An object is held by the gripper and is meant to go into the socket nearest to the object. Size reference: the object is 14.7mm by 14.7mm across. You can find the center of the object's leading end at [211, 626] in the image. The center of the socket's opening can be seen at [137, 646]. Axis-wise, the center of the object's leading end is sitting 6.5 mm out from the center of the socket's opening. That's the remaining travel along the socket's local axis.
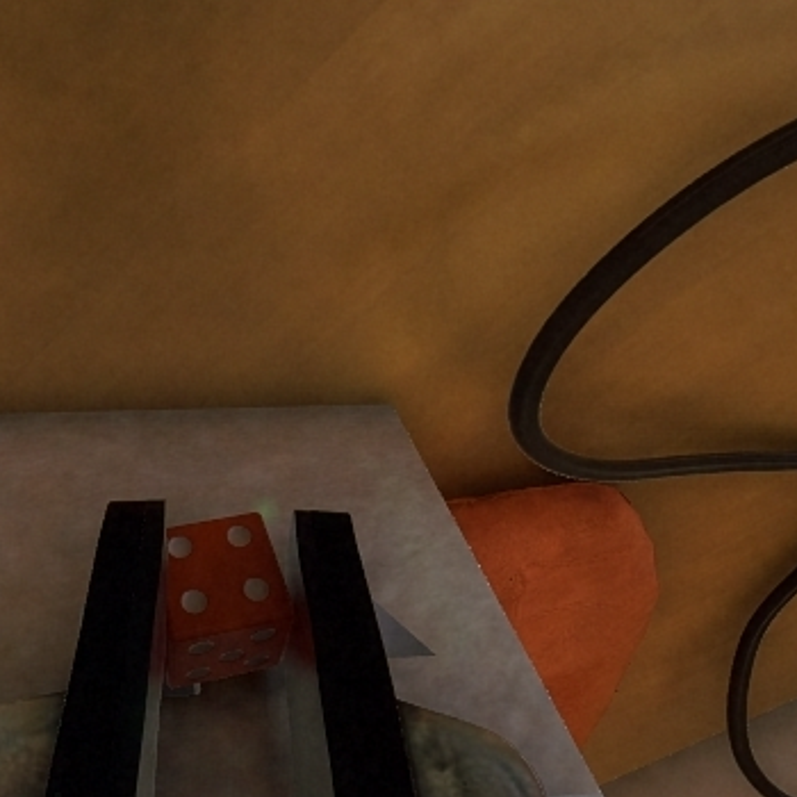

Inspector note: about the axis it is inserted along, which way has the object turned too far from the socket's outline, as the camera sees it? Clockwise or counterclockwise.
counterclockwise
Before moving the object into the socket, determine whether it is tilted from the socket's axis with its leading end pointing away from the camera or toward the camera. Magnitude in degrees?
13 degrees away
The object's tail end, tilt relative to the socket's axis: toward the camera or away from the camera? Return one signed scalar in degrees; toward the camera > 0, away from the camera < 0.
13
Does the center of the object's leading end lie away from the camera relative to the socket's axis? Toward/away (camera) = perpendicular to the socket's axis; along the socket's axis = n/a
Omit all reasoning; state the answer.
no
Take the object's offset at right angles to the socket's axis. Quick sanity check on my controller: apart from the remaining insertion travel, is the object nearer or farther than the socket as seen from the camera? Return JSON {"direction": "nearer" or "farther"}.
{"direction": "nearer"}
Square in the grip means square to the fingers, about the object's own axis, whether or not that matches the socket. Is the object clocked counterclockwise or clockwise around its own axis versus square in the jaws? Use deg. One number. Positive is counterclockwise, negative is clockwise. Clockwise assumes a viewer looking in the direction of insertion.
15
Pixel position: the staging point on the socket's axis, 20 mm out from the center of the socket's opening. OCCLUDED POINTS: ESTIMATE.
[134, 544]
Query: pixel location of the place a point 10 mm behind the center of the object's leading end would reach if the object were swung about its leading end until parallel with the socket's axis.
[215, 574]
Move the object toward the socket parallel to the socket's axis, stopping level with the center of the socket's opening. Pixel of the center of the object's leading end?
[209, 656]
